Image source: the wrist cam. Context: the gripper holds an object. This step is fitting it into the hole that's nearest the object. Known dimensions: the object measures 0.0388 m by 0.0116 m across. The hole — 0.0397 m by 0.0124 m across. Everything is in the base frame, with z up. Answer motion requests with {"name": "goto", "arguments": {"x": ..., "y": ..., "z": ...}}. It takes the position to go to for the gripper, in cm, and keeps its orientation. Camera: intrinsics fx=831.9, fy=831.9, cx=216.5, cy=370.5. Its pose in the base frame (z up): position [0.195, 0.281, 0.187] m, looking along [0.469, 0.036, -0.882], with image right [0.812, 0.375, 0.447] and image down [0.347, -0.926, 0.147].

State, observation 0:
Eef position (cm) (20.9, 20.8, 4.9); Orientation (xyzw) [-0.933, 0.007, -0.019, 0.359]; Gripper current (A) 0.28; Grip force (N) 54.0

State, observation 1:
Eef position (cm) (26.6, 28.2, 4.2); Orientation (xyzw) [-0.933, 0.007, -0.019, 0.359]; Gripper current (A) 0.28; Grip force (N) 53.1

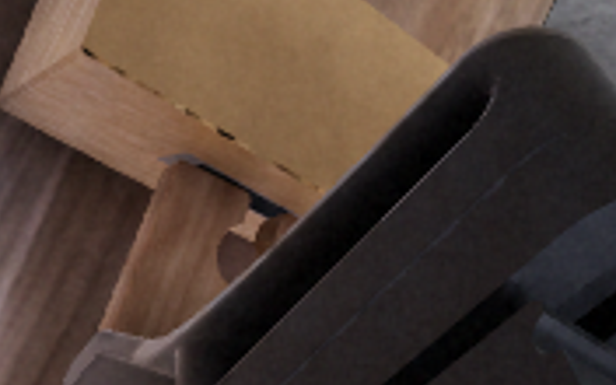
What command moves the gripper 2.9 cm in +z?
{"name": "goto", "arguments": {"x": 26.6, "y": 28.2, "z": 7.1}}
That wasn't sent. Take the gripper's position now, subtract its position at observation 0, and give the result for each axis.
(5.7, 7.4, -0.7)
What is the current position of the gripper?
(26.6, 28.2, 4.2)
